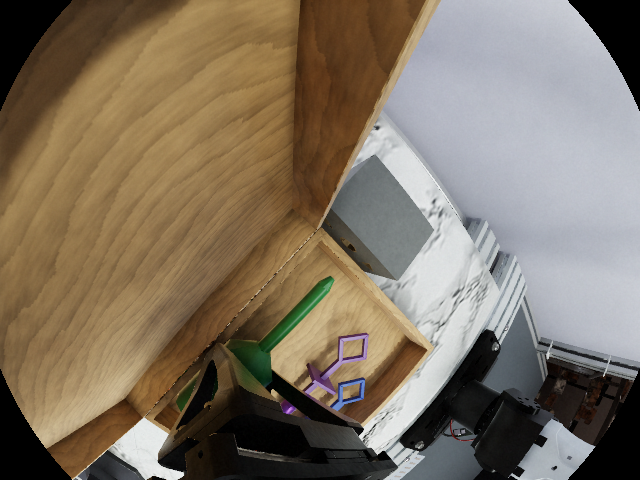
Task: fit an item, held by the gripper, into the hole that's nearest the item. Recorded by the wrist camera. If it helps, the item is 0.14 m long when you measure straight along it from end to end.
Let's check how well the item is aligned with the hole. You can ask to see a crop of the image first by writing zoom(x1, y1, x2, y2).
zoom(300, 240, 400, 340)
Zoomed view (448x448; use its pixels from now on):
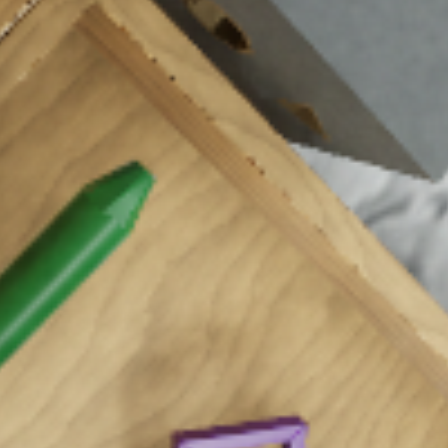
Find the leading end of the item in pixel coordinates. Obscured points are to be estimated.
(145, 168)
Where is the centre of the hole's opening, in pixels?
(216, 21)
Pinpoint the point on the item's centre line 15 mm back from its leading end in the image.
(68, 249)
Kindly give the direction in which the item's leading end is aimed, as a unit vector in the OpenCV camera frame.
[0.69, -0.72, 0.11]
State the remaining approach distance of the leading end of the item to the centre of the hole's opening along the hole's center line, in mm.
22 mm
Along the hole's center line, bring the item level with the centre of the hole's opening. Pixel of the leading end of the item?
(252, 46)
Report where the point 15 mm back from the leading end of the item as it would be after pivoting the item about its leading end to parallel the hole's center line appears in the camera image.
(71, 251)
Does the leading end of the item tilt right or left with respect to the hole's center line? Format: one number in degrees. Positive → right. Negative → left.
2
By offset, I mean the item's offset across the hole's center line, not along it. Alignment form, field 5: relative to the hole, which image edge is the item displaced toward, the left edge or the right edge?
Right edge
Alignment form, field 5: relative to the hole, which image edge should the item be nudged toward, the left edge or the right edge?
Left edge
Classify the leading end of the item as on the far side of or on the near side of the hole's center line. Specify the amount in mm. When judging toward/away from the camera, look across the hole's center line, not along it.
Unclear from this view: probably between 5 mm to the near side and 6 mm to the far side. I'd look again from closer, or from another side.
